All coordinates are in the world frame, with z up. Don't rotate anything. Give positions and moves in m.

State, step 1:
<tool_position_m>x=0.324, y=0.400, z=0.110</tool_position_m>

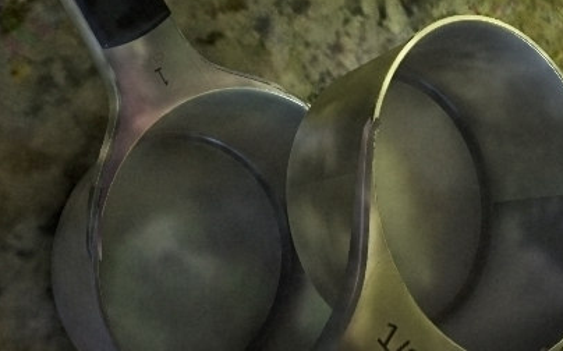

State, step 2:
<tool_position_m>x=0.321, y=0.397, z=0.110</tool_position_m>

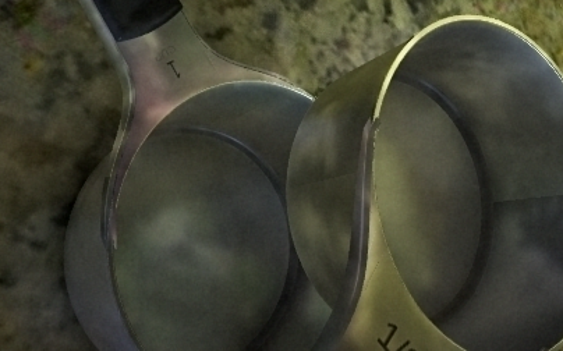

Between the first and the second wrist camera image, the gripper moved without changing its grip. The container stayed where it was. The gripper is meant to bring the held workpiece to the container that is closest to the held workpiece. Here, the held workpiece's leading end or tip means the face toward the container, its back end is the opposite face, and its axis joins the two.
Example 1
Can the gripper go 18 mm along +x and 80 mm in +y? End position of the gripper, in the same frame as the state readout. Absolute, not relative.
x=0.339, y=0.477, z=0.110
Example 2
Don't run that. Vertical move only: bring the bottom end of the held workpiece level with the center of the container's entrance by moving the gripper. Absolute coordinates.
x=0.321, y=0.397, z=0.074
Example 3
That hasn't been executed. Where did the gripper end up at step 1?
x=0.324, y=0.400, z=0.110
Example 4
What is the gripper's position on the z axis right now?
0.110 m
